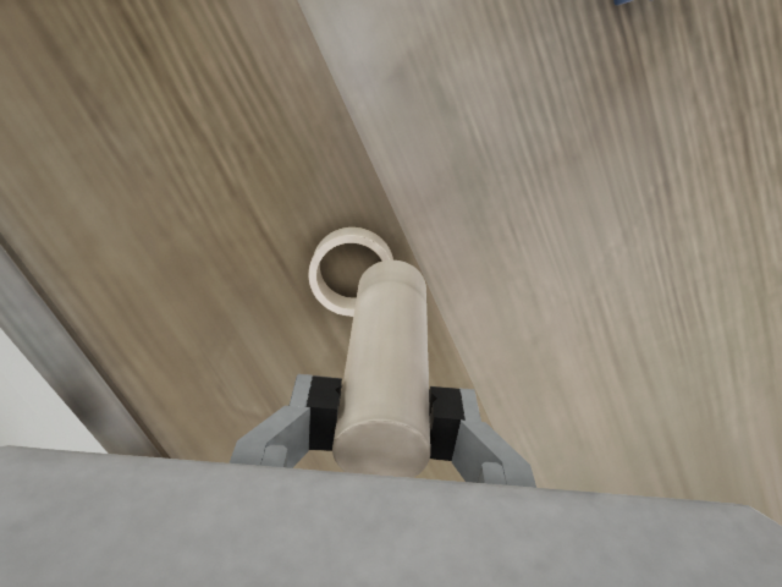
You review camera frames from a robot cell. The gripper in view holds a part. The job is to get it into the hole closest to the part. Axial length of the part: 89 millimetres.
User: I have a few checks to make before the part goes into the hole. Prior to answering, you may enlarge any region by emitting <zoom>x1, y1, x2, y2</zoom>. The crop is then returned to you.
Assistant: <zoom>260, 100, 600, 440</zoom>
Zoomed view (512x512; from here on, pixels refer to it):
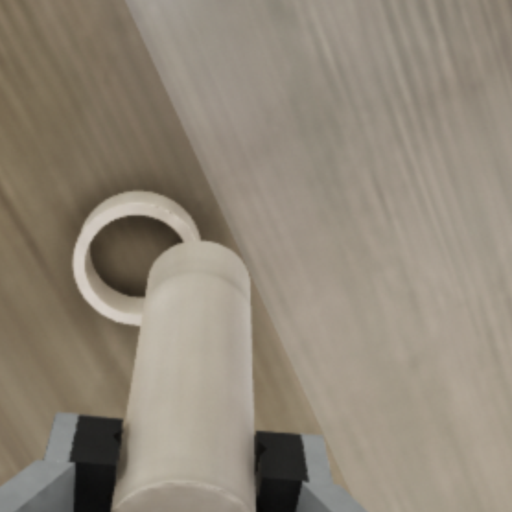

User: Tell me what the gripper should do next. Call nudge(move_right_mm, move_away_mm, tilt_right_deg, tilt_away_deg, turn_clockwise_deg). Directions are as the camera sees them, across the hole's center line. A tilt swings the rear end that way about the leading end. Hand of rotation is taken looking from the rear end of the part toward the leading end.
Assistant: nudge(-18.7, 3.5, 1, -12, 0)

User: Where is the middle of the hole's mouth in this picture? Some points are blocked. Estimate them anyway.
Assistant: (137, 266)

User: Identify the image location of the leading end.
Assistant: (198, 283)

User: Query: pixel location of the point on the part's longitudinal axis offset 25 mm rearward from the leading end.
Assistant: (195, 335)

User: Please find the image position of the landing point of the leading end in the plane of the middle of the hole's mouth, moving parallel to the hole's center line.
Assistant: (198, 261)
